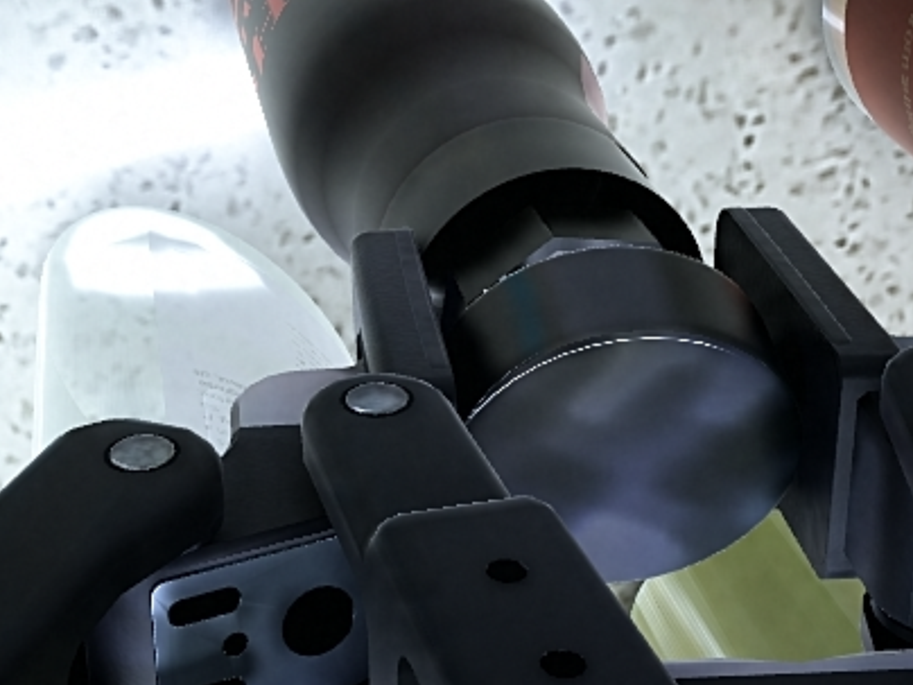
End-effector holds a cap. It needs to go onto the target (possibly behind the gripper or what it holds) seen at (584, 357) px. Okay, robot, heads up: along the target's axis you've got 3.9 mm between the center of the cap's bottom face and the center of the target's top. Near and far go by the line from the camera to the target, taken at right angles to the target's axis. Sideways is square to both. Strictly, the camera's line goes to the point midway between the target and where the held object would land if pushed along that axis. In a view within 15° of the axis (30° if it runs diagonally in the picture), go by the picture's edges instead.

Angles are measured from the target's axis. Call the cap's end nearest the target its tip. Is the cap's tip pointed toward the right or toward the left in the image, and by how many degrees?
Toward the right, 11.0°

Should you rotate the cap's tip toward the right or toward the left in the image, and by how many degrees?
Toward the left, 11.0°

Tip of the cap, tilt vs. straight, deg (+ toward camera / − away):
9.8°
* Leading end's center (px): (596,374)
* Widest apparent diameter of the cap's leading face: 342 px
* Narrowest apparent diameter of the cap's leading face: 246 px
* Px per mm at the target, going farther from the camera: 8.8
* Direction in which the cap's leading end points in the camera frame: [-0.02, -0.57, 0.82]
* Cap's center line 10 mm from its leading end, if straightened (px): (629,426)
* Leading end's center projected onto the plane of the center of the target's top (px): (584,355)
